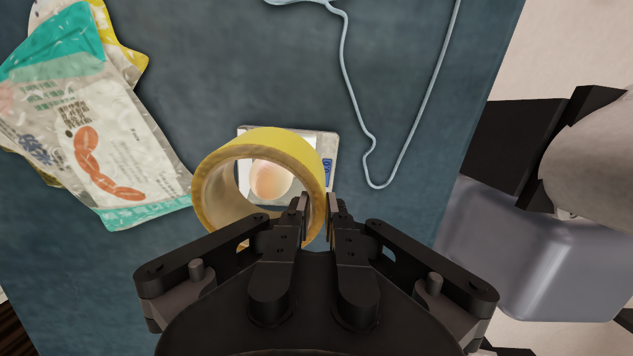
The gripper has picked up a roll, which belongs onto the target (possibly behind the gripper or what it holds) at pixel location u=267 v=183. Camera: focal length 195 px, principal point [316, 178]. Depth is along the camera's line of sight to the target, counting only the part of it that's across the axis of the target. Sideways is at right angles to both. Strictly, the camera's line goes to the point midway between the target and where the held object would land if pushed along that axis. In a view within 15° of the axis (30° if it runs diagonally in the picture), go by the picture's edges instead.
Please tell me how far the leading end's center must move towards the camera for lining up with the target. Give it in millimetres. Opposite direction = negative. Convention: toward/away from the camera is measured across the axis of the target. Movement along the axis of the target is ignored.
-11.7

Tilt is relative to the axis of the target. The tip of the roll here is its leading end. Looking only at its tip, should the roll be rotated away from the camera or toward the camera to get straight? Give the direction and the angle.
Away from the camera, 7°

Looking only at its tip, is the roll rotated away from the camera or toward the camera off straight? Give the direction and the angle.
Toward the camera, 7°
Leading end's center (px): [274, 178]
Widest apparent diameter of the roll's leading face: 105 px
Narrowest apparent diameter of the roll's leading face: 90 px
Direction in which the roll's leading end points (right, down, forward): [0.04, -0.44, 0.90]

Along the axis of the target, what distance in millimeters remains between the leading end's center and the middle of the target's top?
Unclear at this size: roughly 0 to 21 mm. A closer look would help.
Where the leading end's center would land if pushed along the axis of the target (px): [275, 175]
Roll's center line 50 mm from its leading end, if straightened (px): [262, 200]
